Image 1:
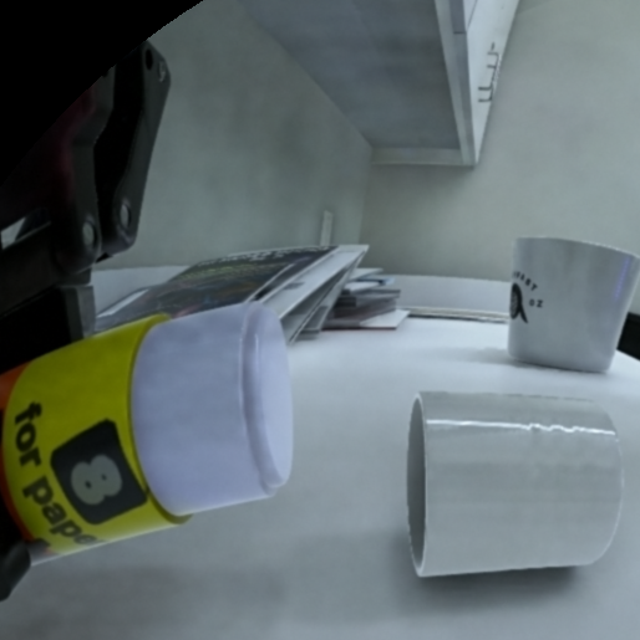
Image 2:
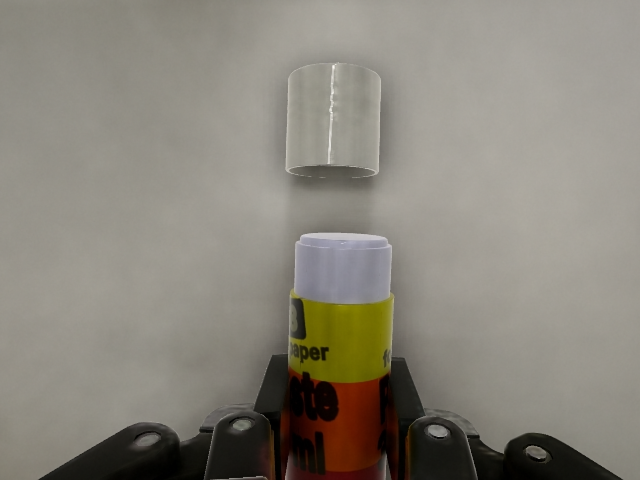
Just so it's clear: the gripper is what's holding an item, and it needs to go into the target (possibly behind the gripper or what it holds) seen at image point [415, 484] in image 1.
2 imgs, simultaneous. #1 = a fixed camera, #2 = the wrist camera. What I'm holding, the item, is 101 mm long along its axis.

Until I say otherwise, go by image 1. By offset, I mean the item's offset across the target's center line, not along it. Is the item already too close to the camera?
Yes
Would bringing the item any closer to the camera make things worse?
Yes
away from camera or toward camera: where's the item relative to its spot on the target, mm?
toward camera, 8.2 mm
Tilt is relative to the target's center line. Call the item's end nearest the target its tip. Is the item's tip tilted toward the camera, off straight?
Yes.
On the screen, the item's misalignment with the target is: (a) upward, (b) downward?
(a) upward
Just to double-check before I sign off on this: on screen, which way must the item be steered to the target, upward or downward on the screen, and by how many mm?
Downward, 13.9 mm
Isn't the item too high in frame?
Yes
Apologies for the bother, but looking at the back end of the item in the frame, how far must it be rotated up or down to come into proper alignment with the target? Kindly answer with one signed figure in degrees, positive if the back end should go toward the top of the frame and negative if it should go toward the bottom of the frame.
+5°
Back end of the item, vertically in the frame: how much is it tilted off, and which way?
5°, down
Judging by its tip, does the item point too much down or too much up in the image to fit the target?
up
